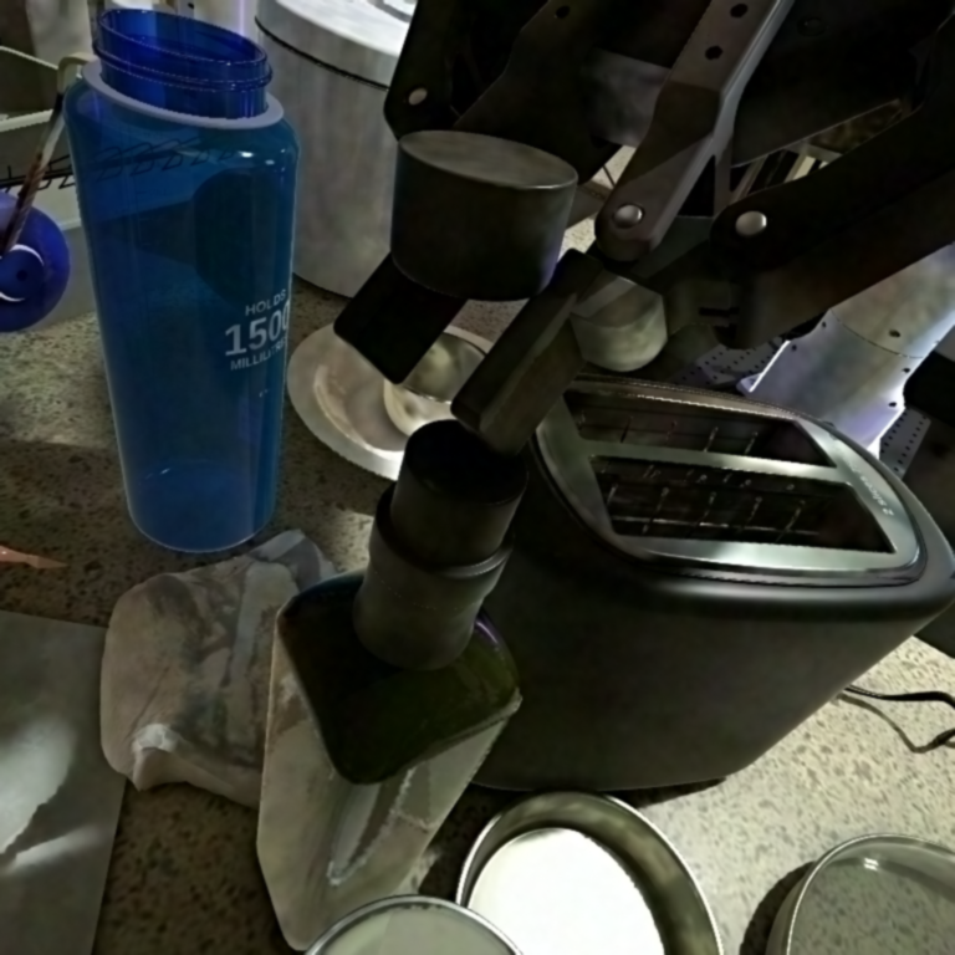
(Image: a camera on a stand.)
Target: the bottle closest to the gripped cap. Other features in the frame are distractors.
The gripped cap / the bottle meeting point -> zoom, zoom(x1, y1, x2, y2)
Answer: zoom(100, 40, 640, 580)
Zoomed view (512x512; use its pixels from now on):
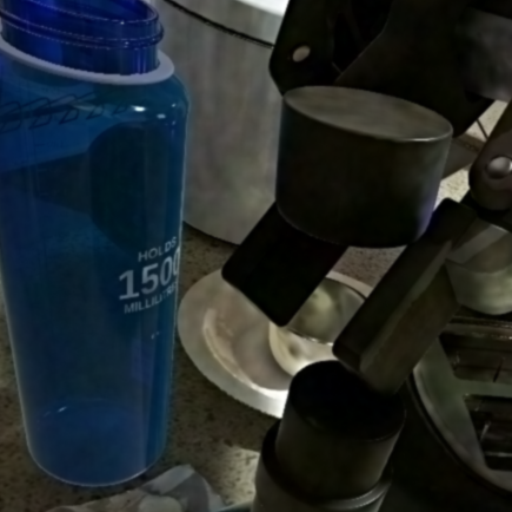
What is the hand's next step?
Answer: Swing the gripped cap's back end 6° right and 2° towards the camera, pivoting on its bottom. Shift the gripped cap 10.1 mm right and 18.7 mm towards the camera. Then push it straight on.
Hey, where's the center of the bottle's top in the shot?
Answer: [349, 397]
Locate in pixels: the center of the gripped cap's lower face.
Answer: [352, 215]
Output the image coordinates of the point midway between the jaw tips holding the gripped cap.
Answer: [303, 340]
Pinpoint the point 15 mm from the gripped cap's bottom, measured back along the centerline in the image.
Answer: [365, 134]
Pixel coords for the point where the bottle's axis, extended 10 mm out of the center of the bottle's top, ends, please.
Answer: [362, 360]
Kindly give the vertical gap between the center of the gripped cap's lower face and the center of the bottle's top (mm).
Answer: 28.6 mm
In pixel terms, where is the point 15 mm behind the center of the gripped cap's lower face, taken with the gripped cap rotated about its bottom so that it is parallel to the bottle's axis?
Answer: [373, 137]
